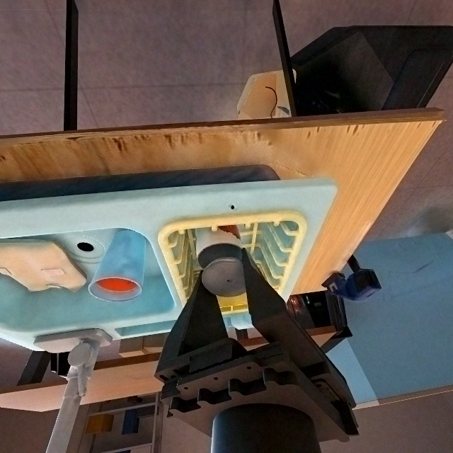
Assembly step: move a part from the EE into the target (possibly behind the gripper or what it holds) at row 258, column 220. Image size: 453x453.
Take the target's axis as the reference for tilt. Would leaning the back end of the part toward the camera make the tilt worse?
Yes
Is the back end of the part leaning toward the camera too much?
Yes
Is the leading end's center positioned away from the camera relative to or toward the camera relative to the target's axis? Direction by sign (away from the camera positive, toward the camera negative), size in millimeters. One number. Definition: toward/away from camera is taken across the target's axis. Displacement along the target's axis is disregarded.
6
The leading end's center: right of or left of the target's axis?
right
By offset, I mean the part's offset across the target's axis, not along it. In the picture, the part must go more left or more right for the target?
More left
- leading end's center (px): (228, 274)
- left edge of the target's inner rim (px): (198, 261)
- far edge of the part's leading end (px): (229, 289)
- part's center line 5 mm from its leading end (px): (228, 278)
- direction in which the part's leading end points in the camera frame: [0.00, -0.53, 0.85]
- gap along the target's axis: 14 mm
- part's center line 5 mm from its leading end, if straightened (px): (228, 279)
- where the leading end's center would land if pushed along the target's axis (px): (225, 261)
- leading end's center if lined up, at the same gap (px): (222, 271)
